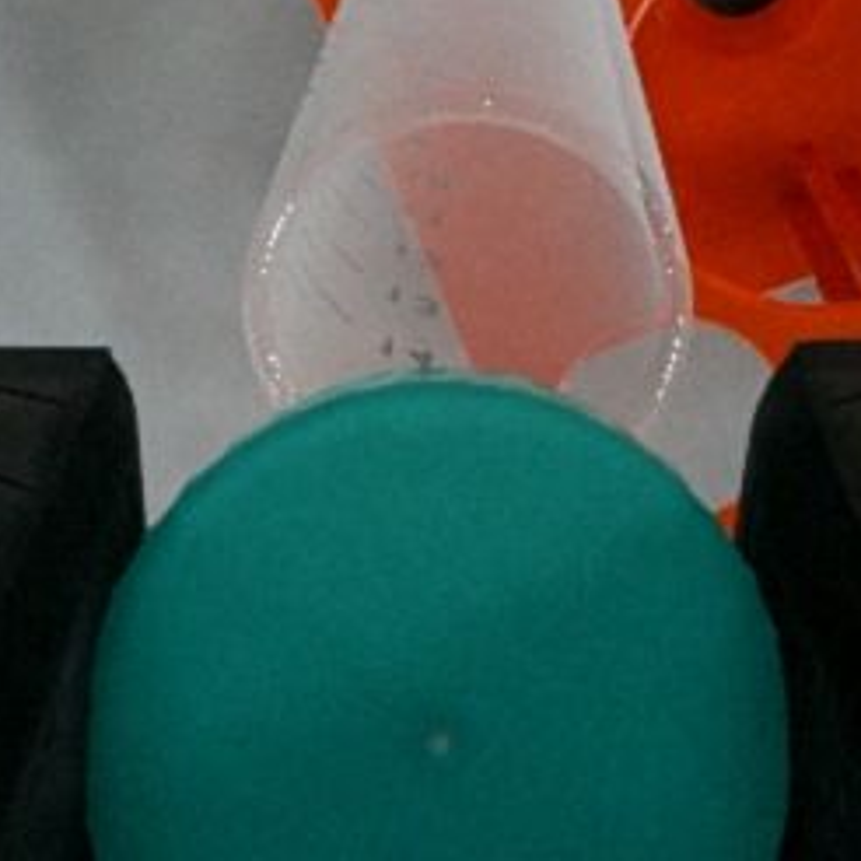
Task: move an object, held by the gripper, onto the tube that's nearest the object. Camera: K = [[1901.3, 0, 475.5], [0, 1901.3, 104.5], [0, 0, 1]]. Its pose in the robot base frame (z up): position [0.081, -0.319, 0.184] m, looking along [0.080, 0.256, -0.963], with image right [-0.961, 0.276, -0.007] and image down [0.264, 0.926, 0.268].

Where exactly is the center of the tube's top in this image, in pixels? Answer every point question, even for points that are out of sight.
[466, 310]

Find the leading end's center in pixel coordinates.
[439, 681]

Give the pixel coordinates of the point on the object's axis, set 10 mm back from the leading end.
[437, 742]

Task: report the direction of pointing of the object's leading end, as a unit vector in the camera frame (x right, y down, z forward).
[-0.01, 0.12, 0.99]

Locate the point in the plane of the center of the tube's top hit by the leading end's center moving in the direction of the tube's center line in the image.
[444, 569]

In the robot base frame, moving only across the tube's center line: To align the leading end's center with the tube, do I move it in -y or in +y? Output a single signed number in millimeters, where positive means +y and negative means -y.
-10

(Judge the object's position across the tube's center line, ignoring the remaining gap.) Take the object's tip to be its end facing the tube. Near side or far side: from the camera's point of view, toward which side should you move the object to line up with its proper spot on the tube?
Near side

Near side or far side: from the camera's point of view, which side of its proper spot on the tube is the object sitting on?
Far side

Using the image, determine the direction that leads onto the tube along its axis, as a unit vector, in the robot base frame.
[0.00, 0.00, -1.00]

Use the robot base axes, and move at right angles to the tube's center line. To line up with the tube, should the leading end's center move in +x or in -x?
-x

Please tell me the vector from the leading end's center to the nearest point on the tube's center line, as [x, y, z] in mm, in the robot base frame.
[-3.7, -9.9, 0.0]

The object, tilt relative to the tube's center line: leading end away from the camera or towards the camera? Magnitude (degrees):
23 degrees away

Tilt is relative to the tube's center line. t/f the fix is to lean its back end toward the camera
false
